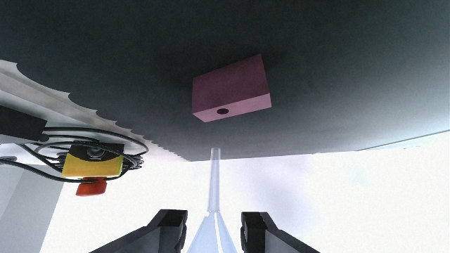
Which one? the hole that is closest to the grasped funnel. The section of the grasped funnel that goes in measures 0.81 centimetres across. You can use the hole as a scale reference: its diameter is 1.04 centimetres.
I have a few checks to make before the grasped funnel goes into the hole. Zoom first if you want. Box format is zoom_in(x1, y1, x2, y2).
zoom_in(140, 80, 270, 210)
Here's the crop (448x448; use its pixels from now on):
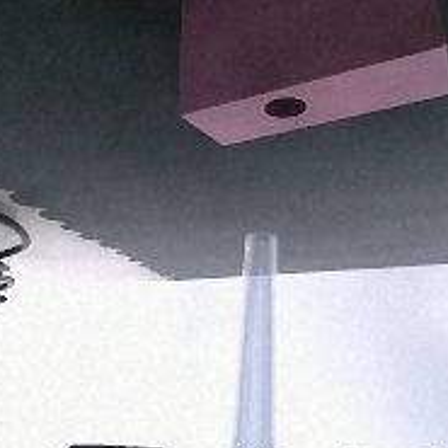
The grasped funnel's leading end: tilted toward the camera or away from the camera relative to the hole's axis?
Away
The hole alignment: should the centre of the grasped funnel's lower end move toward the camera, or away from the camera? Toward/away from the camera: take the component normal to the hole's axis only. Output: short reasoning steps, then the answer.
Leading end at (261, 236), hole at (285, 108)
Gap along the axis ≈ 33.2 mm
Pushed straight in, it lands at (256, 92)
Its miss has a component of 17.2 px toward the camera
Scale that way ≈ 2.09 px/mm
Offset = 17.2 / 2.09 = 8.2 mm
Answer: Away
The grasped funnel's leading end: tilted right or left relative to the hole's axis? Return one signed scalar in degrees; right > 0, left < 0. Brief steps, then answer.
Leading end at (261, 236)
30 mm back along its center line: (255, 406)
If it were straight, that would be at (267, 405)
The difference has a component of 10.4 px left
At about 5.86 px/mm, that's 10.4 / 5.86 = 1.8 mm
Its back end leans asin(1.8 / 30) = 3° that way, so its leading end points right
Answer: 3
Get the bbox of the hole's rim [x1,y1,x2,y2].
[264, 97, 306, 117]
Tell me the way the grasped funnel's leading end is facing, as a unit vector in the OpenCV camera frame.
[0.00, -0.85, 0.53]
